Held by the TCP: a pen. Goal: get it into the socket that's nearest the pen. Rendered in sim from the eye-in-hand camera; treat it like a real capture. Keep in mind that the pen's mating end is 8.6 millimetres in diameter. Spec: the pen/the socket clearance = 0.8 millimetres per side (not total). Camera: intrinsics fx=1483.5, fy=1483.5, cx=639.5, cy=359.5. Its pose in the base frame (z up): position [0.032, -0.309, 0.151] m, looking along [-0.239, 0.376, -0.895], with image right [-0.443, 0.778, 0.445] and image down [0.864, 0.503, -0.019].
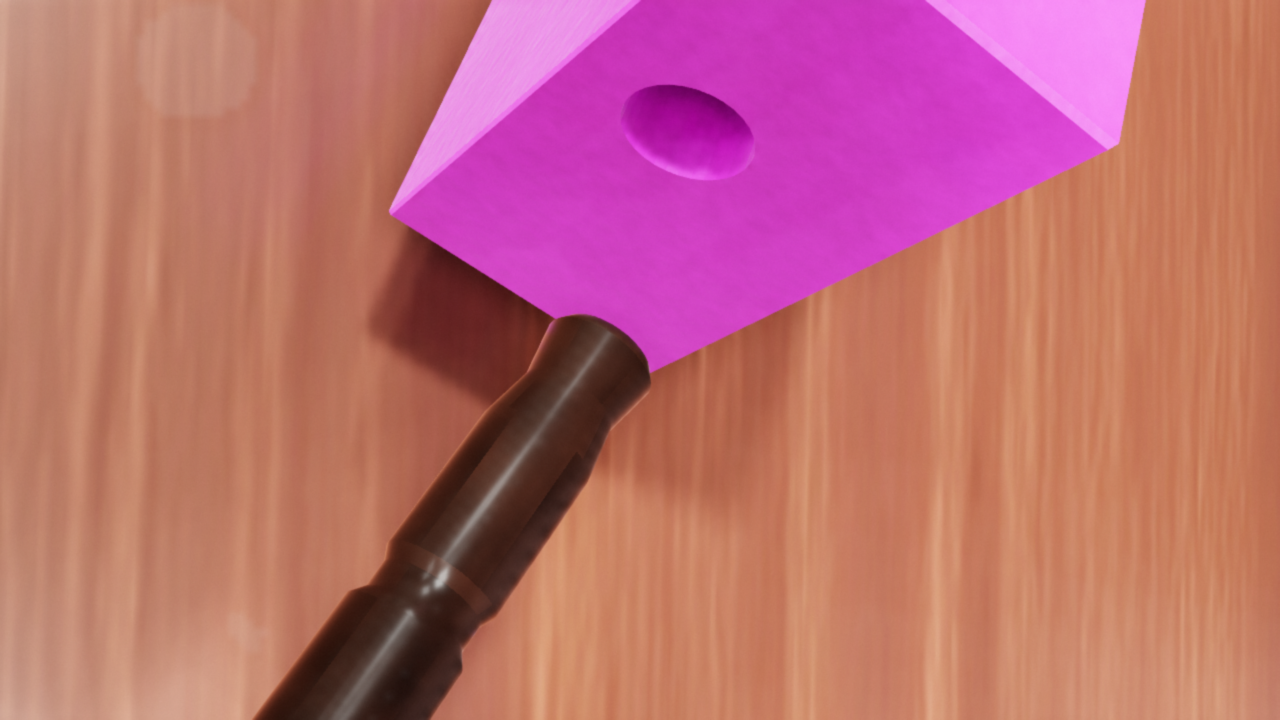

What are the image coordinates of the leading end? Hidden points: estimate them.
[606, 348]

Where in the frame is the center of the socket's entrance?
[687, 134]

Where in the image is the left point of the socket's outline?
[621, 109]

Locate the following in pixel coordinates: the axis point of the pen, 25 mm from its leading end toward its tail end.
[393, 647]

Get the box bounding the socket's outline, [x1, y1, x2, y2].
[620, 84, 755, 180]

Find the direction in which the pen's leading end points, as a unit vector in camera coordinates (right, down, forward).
[0.50, -0.73, 0.46]

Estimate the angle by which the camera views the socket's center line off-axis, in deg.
52°

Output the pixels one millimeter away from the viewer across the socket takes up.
8.5

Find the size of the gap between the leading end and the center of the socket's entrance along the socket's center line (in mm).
18.2 mm

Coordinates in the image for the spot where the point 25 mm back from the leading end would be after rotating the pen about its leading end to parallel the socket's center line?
[478, 687]

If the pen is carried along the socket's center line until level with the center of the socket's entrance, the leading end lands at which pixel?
[681, 148]

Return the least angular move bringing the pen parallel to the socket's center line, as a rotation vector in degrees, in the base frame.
[-3, -6, 11]

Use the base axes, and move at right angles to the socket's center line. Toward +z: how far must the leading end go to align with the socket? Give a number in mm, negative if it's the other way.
1.6

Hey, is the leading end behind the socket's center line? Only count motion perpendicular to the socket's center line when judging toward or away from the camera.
yes

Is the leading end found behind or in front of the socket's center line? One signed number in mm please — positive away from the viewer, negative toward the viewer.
1.8

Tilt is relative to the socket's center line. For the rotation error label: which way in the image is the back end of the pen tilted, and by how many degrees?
Left, 13°

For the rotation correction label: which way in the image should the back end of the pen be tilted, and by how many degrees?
Right, 13°

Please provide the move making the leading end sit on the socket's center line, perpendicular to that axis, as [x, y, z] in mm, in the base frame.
[-0.5, -0.7, 1.6]
